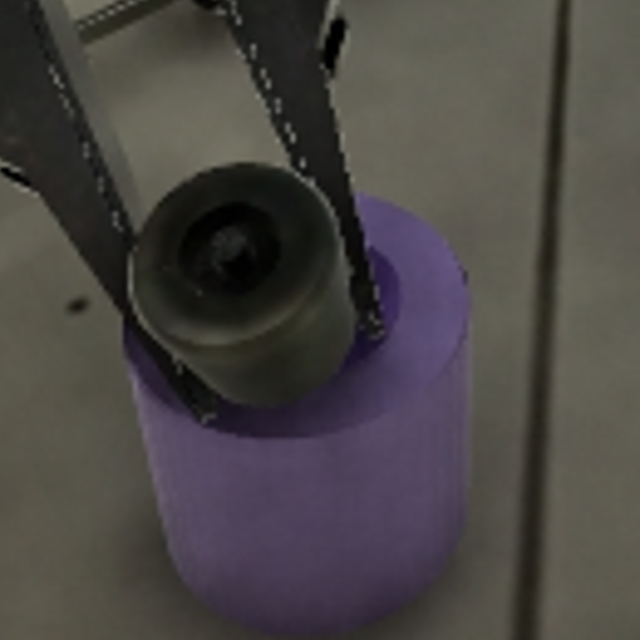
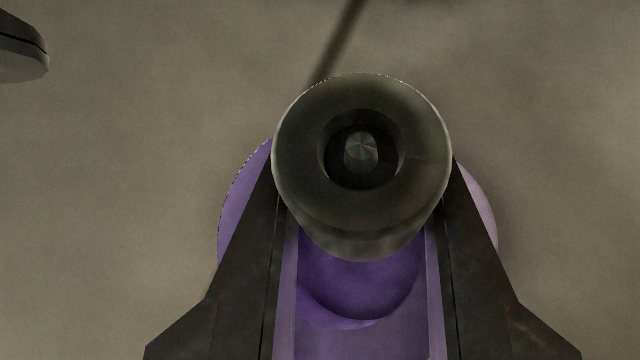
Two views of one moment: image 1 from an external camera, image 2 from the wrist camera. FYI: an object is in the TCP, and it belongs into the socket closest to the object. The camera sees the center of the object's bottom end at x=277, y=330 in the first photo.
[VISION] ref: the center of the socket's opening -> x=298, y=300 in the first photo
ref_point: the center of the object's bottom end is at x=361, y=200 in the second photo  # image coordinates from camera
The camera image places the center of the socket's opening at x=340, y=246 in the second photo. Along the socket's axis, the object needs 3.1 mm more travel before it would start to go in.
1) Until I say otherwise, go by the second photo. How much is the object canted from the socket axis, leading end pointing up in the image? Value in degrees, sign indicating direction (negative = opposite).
-15
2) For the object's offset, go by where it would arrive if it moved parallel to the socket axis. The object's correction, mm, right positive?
-4 mm
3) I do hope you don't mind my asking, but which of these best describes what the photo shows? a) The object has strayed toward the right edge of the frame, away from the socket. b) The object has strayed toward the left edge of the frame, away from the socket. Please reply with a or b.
a
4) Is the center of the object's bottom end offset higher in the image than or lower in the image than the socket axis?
higher
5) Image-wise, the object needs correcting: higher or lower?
Lower
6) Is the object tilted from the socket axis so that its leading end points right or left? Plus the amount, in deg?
left, 14 degrees
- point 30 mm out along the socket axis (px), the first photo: x=276, y=85
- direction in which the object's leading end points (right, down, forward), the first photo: [0.11, 0.58, 0.80]
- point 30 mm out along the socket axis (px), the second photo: x=259, y=250
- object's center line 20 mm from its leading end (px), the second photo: x=360, y=144
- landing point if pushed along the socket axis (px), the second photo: x=366, y=201
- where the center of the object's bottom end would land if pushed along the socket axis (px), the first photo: x=279, y=350
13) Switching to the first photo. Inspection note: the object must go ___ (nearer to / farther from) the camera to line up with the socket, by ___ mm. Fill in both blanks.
Farther from, 7 mm
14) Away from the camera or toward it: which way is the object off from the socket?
toward
